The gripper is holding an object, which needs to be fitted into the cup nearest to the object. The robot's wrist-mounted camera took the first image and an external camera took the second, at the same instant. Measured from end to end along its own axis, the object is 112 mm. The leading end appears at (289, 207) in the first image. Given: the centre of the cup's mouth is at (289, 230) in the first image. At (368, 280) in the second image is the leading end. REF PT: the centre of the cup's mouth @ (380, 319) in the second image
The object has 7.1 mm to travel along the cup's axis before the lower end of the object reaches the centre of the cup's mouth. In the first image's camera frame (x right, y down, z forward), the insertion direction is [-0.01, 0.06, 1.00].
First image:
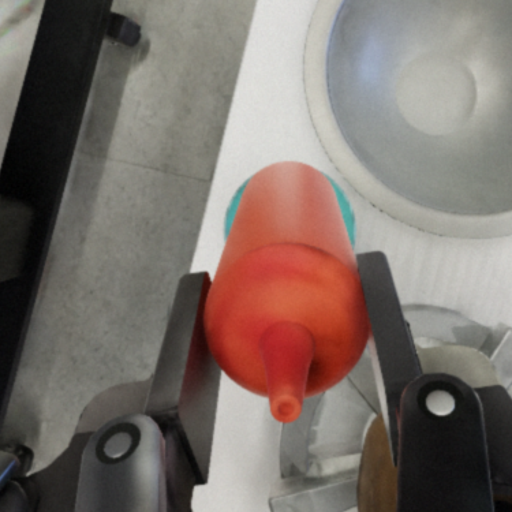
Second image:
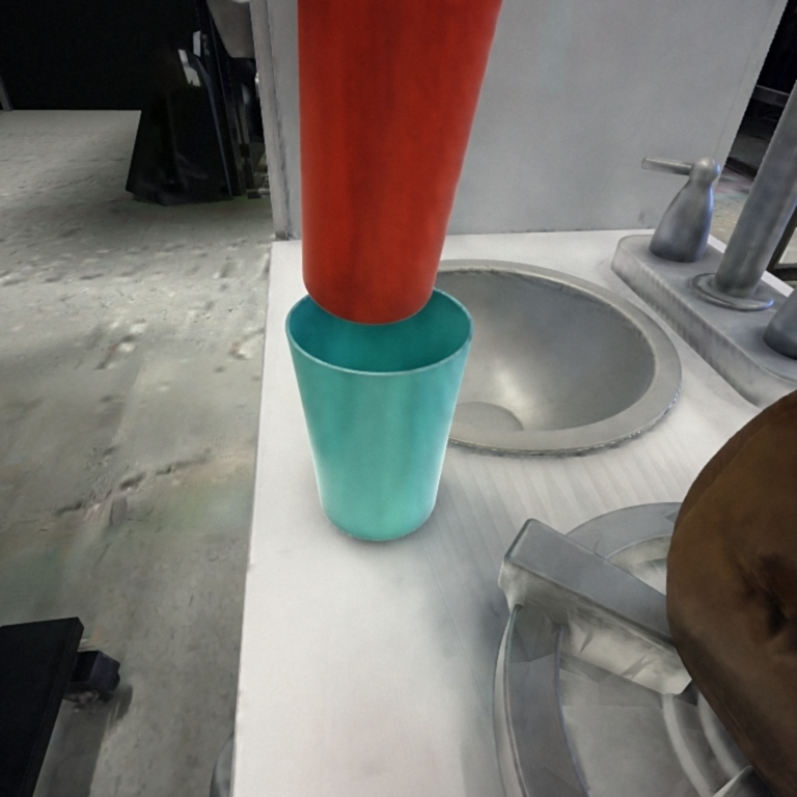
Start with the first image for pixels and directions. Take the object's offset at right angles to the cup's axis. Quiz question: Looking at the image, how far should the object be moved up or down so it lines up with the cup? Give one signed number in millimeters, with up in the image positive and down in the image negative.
-9 mm
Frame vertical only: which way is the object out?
Toward the top
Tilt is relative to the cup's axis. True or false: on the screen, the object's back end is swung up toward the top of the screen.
False
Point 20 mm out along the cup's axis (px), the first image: (289, 233)
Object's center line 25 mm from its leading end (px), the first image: (288, 230)
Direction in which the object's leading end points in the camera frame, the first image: [-0.01, -0.21, 0.98]
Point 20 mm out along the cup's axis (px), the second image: (381, 246)
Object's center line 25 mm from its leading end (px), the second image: (377, 196)
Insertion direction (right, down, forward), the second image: [-0.03, 0.78, 0.62]
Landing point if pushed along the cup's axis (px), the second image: (368, 304)
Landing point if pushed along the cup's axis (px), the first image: (289, 206)
